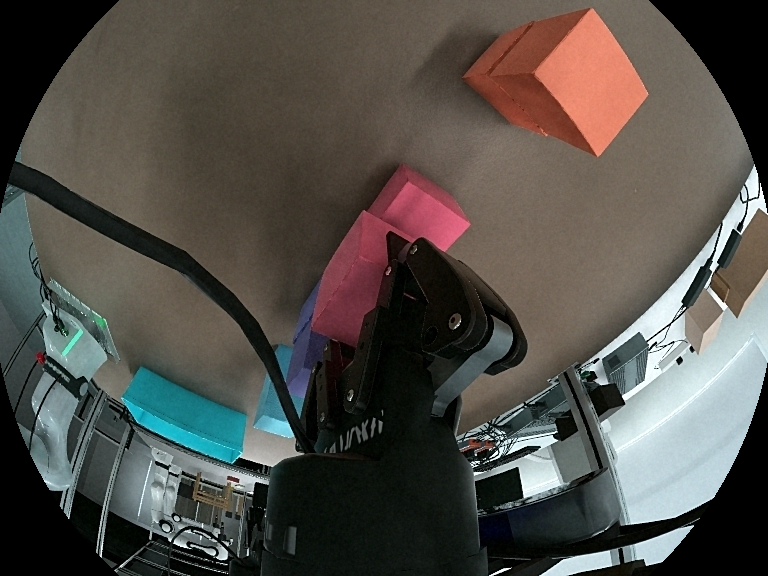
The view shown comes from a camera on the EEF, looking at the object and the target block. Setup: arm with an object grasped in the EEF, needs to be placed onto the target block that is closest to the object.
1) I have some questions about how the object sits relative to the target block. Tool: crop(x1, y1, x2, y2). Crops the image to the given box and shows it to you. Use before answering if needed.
crop(230, 140, 500, 410)
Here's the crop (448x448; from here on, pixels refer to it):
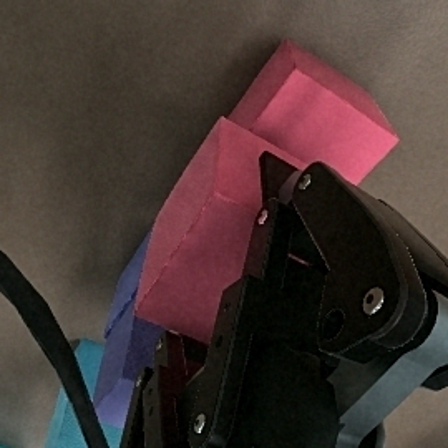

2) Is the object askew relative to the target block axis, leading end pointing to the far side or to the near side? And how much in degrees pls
0 degrees

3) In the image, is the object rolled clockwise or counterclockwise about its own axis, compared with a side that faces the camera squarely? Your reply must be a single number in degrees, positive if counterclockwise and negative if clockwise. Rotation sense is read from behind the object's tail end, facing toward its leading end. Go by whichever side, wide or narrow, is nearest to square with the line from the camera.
-31

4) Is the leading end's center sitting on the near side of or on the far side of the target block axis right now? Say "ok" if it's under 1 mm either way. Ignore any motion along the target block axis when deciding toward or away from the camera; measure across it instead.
far side

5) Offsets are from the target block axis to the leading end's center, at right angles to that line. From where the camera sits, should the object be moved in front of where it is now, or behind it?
in front

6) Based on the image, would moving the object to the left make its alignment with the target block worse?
Yes

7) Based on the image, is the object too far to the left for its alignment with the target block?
Yes
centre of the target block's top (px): [310, 154]
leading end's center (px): [243, 199]
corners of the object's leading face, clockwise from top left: [220, 114], [337, 182], [262, 268], [155, 218]
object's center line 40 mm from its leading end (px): [242, 261]
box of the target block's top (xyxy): [219, 66, 401, 227]
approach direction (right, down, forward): [-0.02, -0.64, 0.77]
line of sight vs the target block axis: 29 degrees
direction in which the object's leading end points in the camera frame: [-0.01, -0.64, 0.77]
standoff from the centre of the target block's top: 15.9 mm
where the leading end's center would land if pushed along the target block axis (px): [243, 180]
